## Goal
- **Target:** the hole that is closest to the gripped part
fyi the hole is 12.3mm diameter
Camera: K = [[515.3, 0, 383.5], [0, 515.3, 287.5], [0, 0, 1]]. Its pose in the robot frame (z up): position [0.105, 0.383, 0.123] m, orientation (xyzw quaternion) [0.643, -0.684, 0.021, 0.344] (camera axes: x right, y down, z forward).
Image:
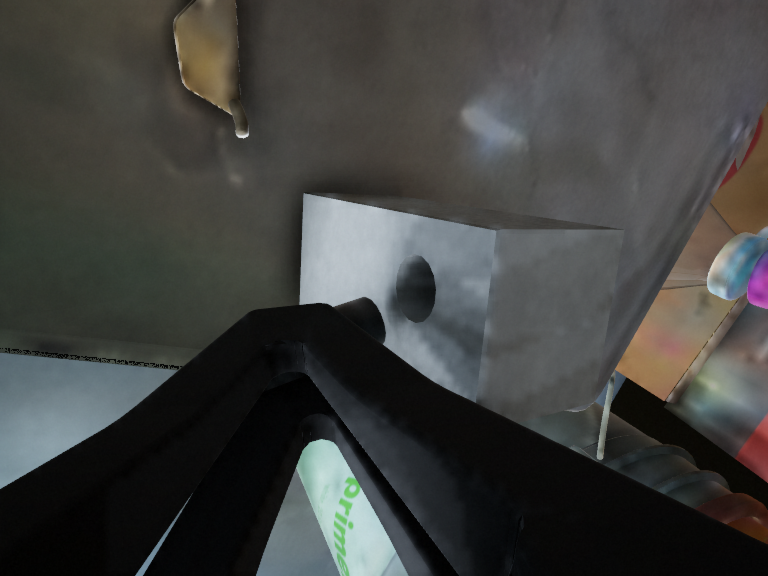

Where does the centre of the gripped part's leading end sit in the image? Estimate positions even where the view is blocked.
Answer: [373, 320]
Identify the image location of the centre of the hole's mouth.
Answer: [414, 288]
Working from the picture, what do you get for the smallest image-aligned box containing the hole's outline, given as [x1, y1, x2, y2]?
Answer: [396, 254, 435, 322]
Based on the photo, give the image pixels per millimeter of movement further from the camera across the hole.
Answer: 3.2
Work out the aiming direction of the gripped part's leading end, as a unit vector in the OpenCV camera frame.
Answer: [0.86, -0.28, 0.43]
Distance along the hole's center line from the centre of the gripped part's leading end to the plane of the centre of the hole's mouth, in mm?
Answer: 5 mm
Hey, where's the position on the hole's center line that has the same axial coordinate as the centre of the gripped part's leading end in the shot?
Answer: [391, 290]
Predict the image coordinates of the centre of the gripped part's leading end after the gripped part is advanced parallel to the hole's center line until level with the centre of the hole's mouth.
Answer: [395, 318]
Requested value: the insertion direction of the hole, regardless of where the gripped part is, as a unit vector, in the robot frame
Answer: [-0.13, -0.99, 0.00]
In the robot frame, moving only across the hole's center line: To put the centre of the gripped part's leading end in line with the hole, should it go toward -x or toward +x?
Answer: +x
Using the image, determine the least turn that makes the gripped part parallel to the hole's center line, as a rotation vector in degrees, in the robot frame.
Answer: [-1, 0, -14]
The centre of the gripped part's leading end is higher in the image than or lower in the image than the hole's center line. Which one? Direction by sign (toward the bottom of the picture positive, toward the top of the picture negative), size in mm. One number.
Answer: 5
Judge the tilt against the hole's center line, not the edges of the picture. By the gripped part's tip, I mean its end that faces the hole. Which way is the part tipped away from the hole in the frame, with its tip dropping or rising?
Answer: rising
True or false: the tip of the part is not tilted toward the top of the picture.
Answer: False
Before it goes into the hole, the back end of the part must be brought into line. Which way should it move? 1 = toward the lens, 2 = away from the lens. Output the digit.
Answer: 1
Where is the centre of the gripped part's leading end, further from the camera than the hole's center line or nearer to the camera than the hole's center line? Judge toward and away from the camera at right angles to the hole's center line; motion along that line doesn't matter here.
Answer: further
